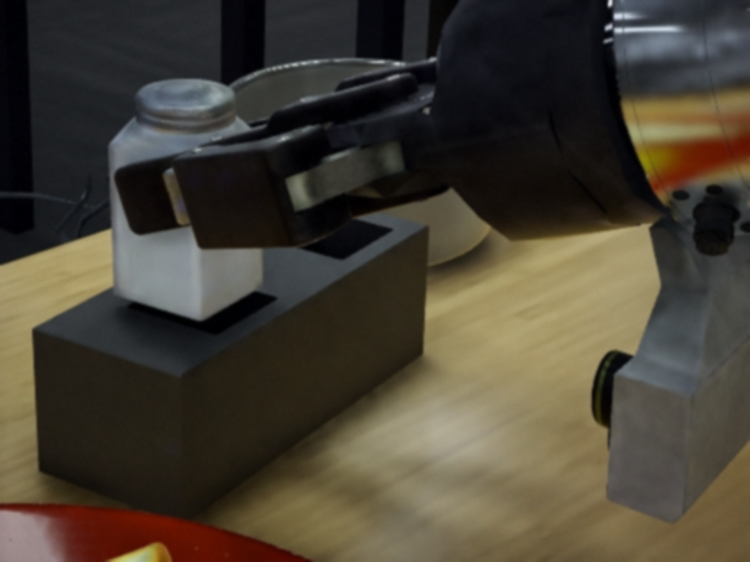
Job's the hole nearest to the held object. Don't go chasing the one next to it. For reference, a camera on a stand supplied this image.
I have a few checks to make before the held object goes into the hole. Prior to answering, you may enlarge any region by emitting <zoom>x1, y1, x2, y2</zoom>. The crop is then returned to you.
<zoom>20, 50, 390, 420</zoom>
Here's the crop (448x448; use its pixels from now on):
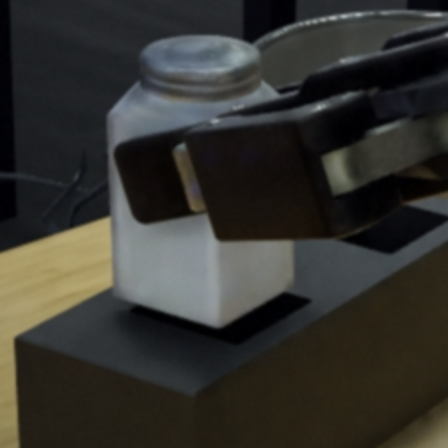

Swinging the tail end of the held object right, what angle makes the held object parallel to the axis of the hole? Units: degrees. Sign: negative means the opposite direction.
0

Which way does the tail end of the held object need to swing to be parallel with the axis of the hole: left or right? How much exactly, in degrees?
0°
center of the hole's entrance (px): (221, 305)
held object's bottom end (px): (204, 291)
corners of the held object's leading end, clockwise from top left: (111, 297), (189, 255), (295, 286), (219, 330)
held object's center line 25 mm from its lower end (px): (202, 204)
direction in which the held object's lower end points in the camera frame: [-0.03, 0.91, 0.41]
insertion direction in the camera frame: [-0.03, 0.91, 0.41]
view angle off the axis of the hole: 65°
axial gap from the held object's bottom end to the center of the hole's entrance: 5 mm
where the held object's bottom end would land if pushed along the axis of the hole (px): (204, 307)
